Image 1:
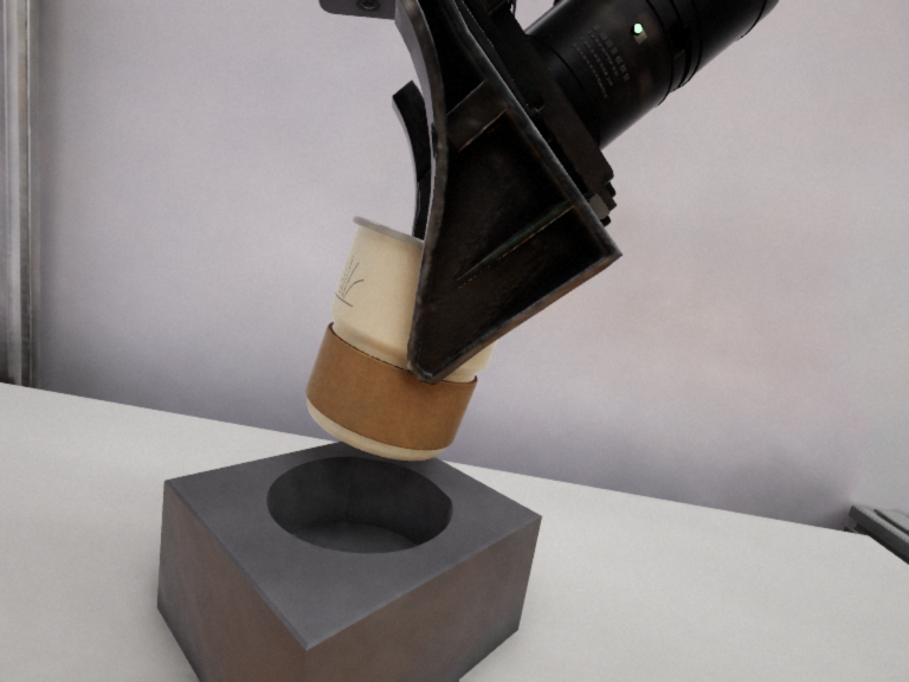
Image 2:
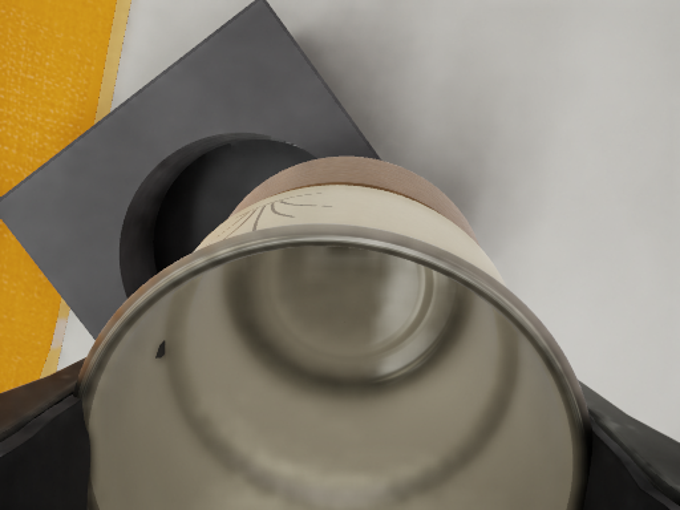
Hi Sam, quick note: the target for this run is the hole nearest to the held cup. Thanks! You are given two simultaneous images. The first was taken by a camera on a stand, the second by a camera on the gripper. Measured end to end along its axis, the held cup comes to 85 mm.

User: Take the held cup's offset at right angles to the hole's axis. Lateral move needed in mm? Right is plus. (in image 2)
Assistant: -30.7 mm

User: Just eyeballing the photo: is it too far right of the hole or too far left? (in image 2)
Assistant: It's too far right.

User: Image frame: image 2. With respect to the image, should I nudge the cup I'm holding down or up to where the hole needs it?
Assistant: up

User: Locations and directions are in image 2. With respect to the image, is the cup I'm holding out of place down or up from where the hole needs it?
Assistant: down

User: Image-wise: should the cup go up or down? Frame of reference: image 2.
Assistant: Up

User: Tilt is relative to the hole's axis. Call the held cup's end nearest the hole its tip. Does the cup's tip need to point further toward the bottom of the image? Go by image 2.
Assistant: Yes
